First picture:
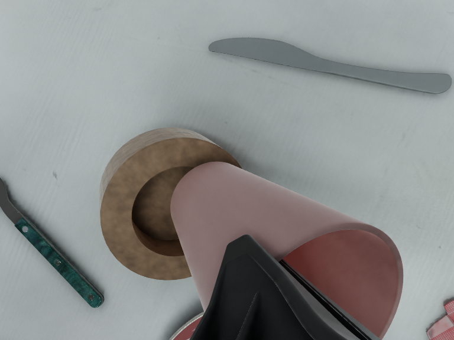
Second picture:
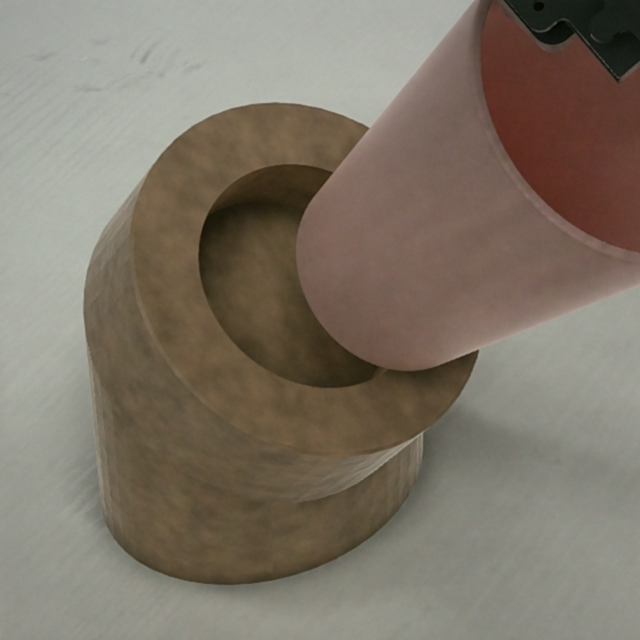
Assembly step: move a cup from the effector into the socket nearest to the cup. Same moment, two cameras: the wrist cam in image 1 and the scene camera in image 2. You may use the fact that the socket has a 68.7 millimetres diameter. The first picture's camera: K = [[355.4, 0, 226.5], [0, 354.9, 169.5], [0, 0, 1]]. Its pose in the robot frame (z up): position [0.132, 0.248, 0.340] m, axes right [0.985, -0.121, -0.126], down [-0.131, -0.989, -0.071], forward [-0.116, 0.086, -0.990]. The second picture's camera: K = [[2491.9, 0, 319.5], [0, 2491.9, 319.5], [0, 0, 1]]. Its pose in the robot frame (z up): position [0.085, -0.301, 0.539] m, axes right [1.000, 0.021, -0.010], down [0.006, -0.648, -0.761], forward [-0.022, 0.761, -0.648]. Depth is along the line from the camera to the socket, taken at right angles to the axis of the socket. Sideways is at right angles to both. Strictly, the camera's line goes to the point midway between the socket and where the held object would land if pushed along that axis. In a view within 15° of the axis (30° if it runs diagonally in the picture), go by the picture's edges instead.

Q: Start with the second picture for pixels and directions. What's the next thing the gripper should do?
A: Swing the cup's tail end 4° toward the top of the picture, pivoting on its leading end. Move the cup 14.7 mm toward the top of the picture and 16.9 mm nearer to the camera. Then slide it straight in.
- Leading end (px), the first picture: (211, 201)
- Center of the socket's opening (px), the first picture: (181, 212)
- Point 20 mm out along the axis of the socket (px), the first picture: (188, 224)
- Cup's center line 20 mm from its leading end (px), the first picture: (222, 213)
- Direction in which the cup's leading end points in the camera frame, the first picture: [-0.40, -0.31, 0.87]
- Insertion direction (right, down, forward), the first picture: [-0.34, -0.27, 0.90]
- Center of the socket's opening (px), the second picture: (312, 274)
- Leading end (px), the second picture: (389, 271)
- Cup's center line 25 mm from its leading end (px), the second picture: (430, 240)
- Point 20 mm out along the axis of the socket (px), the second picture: (340, 246)
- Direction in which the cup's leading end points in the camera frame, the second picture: [-0.43, 0.32, 0.84]
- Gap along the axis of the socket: 4.2 mm
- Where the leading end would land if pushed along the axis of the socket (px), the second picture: (383, 276)
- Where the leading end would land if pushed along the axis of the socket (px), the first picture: (209, 199)
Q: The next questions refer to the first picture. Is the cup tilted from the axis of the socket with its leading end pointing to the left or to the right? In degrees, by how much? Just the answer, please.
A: Left, 3°
